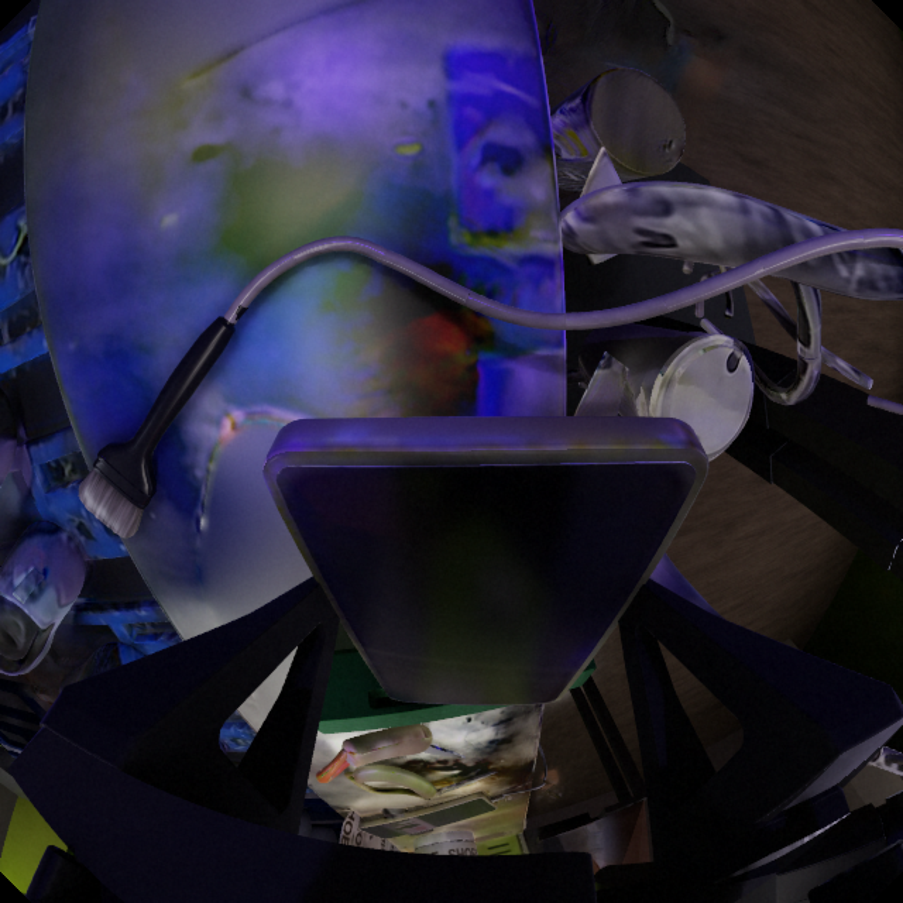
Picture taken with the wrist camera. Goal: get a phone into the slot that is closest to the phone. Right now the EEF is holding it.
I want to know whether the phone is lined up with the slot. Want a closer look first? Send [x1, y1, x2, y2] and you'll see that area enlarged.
[260, 310, 800, 850]
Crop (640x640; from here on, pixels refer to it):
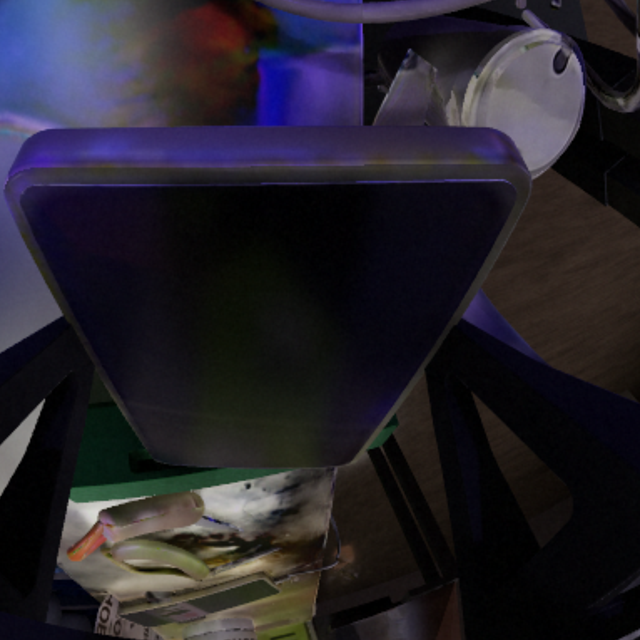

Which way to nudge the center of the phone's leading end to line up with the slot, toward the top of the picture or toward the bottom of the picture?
Up

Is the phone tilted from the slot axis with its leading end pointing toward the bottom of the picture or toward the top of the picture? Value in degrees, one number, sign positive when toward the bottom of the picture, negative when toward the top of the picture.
1

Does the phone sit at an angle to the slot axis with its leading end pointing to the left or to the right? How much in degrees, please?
Left, 1°

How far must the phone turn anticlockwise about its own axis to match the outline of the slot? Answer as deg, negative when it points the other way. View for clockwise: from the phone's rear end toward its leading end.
14

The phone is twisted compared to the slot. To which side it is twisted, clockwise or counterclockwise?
Clockwise

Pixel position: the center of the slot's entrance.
(226, 447)

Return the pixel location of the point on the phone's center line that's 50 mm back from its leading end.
(257, 420)

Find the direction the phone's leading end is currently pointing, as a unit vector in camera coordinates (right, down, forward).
[0.03, 0.73, 0.68]

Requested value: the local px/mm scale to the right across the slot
2.5

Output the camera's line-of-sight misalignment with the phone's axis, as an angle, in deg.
14°

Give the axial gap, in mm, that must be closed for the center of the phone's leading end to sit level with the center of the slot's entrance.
Can't tell exactly at this size: roughly 0 to 16 mm. A closer look would settle it.

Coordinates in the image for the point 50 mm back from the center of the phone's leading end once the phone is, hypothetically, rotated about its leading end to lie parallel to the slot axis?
(255, 422)

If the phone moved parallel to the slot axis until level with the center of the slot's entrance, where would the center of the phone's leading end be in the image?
(254, 458)
